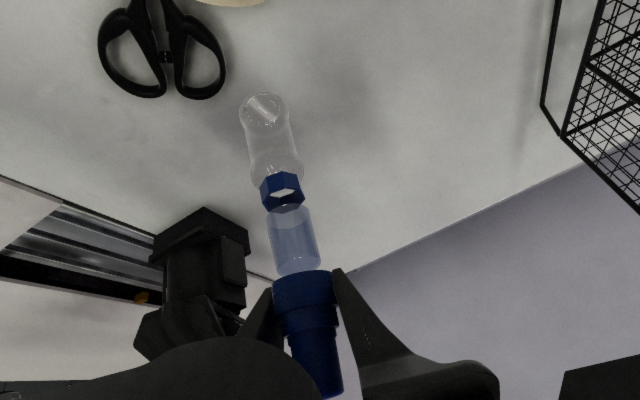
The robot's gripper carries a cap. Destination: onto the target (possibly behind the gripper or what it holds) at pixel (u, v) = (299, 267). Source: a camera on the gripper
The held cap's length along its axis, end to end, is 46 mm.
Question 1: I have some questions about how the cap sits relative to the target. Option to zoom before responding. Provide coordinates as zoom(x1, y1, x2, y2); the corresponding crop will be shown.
zoom(180, 160, 420, 400)
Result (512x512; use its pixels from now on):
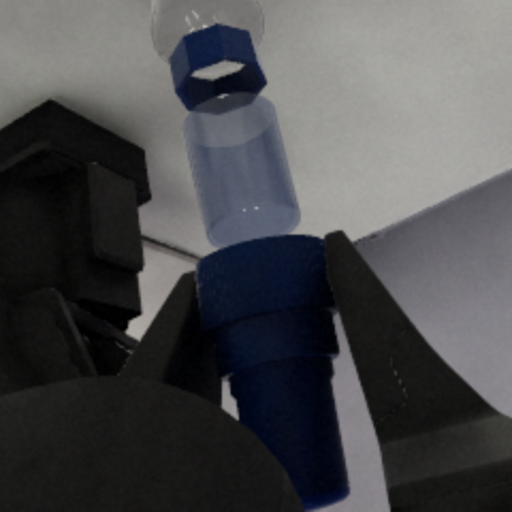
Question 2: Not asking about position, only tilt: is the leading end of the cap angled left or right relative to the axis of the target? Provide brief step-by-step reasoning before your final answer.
Leading end at [262, 256]
30 mm back along its center line: [287, 413]
If it were straight, that would be at [297, 408]
The difference has a component of 10.5 px left
At about 5.46 px/mm, that's 10.5 / 5.46 = 1.9 mm
Its tail end leans asin(1.9 / 30) = 4° that way, so its leading end points right
Final answer: Right
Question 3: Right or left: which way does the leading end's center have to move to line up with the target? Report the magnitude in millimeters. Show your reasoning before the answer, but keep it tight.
Leading end at [262, 256], target at [254, 229]
Gap along the axis ≈ 5.5 mm
Pushed straight on, it lands at [256, 232]
Its miss has a component of 1.2 px right
Scale that way ≈ 4.73 px/mm
Offset = 1.2 / 4.73 = 0.3 mm
Final answer: 0.3 mm left
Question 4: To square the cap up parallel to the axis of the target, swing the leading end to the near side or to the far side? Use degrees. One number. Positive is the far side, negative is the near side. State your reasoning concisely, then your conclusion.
If it were straight, the cap would be seen about 67° from end-on
It's seen about 74° from end-on
Its tail end leans 74 - 67 = 7° to the far side, so its leading end points to the near side
Final answer: 7
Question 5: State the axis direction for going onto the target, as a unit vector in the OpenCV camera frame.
[-0.25, -0.77, 0.58]
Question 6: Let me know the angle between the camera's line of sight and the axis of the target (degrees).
65
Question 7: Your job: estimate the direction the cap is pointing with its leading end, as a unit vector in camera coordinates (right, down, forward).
[-0.19, -0.85, 0.49]
